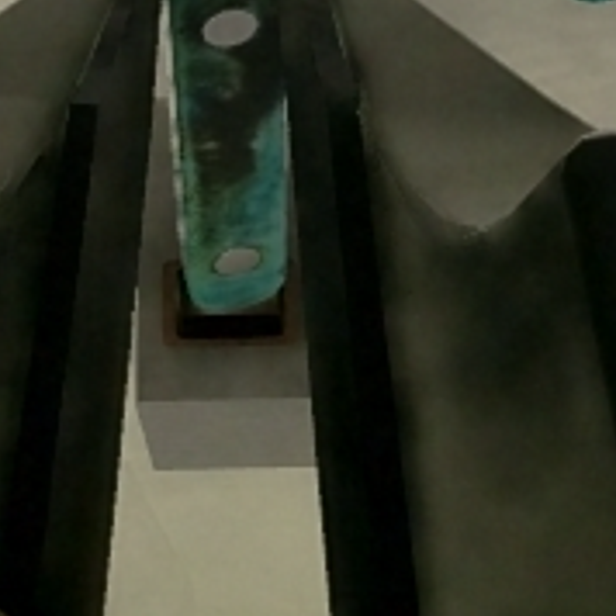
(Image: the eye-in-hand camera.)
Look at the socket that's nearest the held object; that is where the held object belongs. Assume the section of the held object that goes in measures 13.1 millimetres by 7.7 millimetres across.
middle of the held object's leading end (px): (233, 286)
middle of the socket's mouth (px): (229, 301)
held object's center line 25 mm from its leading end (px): (229, 180)
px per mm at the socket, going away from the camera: 7.7
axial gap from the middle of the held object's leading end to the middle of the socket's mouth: 0.9 mm
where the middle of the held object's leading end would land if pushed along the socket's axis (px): (233, 288)
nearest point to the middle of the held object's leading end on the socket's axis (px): (229, 299)
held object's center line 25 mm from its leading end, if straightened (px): (230, 224)
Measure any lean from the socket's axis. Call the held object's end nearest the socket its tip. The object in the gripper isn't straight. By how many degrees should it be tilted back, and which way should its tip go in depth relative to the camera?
13°, tip away from the camera
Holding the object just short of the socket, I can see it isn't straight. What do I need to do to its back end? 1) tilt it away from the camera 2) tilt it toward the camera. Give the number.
2
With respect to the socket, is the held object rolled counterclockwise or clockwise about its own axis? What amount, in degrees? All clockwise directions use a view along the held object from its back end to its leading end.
11 degrees counterclockwise
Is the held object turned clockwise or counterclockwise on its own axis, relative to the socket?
counterclockwise
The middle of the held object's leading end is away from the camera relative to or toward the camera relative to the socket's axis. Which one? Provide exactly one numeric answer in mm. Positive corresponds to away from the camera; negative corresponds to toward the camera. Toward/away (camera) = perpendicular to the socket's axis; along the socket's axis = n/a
1.7
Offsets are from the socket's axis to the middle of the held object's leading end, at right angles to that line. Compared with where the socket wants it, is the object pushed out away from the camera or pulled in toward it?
Pushed out
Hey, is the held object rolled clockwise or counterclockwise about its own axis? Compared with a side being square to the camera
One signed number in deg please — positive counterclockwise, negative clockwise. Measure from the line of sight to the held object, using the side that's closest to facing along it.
10
